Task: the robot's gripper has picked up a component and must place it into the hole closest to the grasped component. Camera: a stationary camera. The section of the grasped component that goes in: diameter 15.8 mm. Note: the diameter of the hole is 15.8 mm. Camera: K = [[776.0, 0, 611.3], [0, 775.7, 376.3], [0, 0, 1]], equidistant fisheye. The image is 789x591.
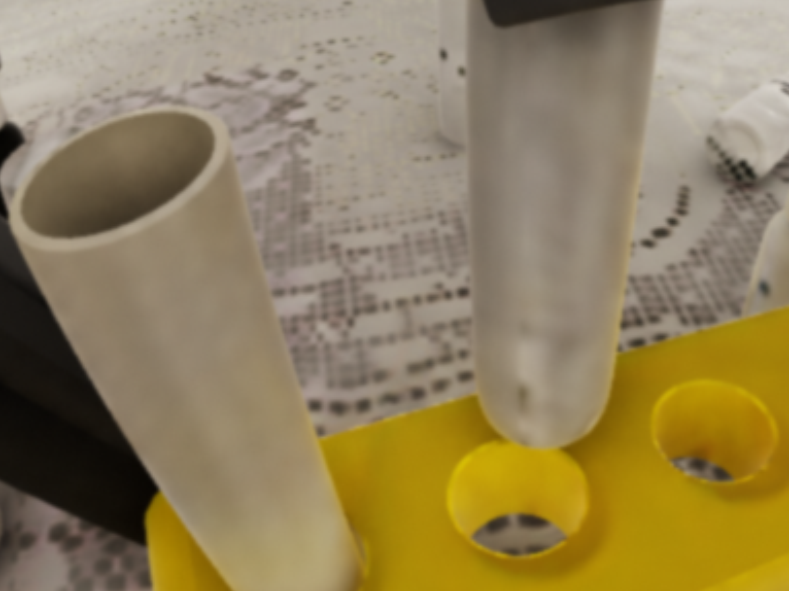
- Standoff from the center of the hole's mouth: 4.2 mm
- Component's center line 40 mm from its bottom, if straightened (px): (554,123)
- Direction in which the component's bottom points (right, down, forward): [-0.09, 0.72, 0.68]
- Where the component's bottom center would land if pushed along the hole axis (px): (541,436)
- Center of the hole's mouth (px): (518,494)
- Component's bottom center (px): (541,415)

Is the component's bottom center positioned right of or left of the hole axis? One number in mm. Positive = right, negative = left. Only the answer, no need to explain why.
2.7
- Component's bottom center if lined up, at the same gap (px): (517,475)
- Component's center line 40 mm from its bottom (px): (557,104)

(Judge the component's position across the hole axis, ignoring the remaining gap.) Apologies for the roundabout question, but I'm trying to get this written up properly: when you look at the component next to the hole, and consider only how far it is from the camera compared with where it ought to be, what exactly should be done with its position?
Move it closer to the camera

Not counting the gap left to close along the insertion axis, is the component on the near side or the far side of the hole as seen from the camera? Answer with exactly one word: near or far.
far

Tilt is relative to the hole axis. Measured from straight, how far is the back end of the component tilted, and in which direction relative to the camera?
5°, away from the camera

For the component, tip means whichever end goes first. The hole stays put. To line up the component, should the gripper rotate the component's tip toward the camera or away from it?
Rotate the tip 5° away from the camera.
